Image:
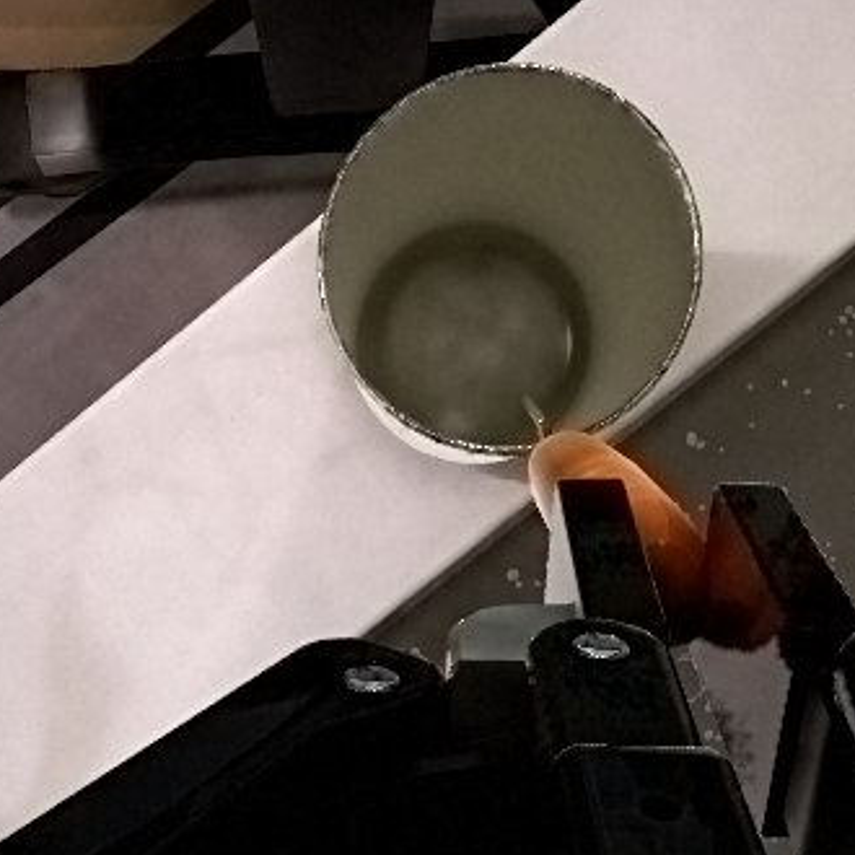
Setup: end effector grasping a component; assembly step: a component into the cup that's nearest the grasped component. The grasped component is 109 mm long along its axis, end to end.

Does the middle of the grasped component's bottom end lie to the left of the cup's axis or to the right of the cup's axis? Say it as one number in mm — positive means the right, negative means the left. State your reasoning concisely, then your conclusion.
Bottom at (543, 436), cup at (509, 260)
Gap along the axis ≈ 2.7 mm
Pushed straight in, it lands at (541, 438)
Its miss has a component of 34.0 px to the right
Scale that way ≈ 5.8 px/mm
Offset = 34.0 / 5.8 = 5.9 mm
Answer: 5.9

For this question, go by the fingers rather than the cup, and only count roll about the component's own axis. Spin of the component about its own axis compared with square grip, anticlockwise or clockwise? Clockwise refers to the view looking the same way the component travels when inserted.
anticlockwise

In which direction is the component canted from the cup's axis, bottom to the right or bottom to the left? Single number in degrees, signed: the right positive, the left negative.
-1

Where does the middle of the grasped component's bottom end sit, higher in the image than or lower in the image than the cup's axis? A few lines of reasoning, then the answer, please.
Bottom at (543, 436), cup at (509, 260)
Gap along the axis ≈ 2.7 mm
Pushed straight in, it lands at (541, 438)
Its miss has a component of 177.8 px toward the bottom of the picture
Scale that way ≈ 5.88 px/mm
Offset = 177.8 / 5.88 = 30.2 mm
Answer: lower

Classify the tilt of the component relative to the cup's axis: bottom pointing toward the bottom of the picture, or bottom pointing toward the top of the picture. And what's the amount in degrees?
up, 14 deg

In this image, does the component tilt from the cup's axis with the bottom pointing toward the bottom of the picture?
no

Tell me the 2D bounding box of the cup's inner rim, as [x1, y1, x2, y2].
[326, 70, 694, 446]

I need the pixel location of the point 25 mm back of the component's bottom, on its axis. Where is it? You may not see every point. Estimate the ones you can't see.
(563, 461)

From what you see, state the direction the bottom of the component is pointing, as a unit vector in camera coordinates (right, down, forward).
[0.02, -0.33, 0.94]

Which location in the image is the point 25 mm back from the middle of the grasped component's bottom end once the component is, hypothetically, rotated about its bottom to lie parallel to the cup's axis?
(561, 422)
